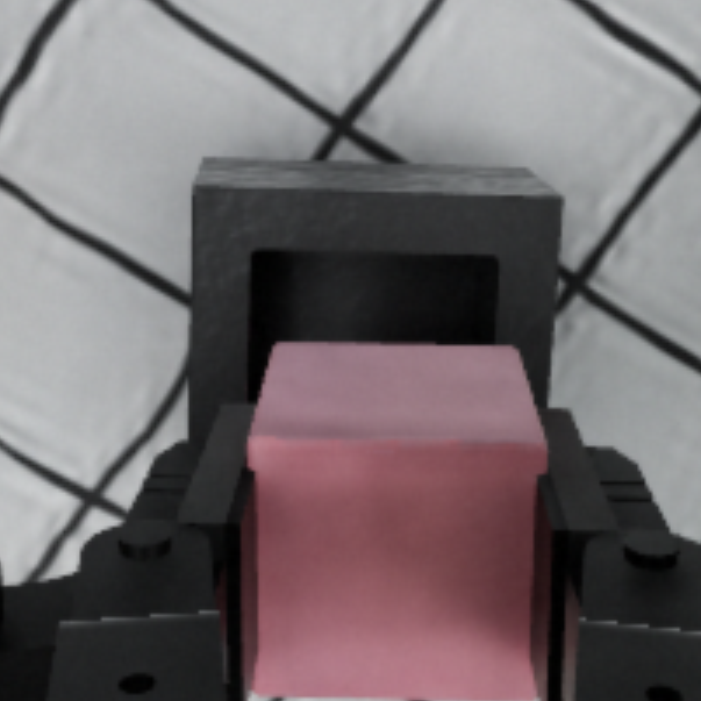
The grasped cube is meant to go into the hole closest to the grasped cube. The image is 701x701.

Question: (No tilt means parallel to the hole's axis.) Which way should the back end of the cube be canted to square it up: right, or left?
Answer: It should be canted right.
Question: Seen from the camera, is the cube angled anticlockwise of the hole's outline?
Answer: Yes
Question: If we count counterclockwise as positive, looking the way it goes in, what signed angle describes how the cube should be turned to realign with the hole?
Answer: -2°
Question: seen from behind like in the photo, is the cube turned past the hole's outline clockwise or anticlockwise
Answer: anticlockwise
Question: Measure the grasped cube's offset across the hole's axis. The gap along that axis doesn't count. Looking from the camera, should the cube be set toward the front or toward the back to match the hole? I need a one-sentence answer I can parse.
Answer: It should be set toward the front.
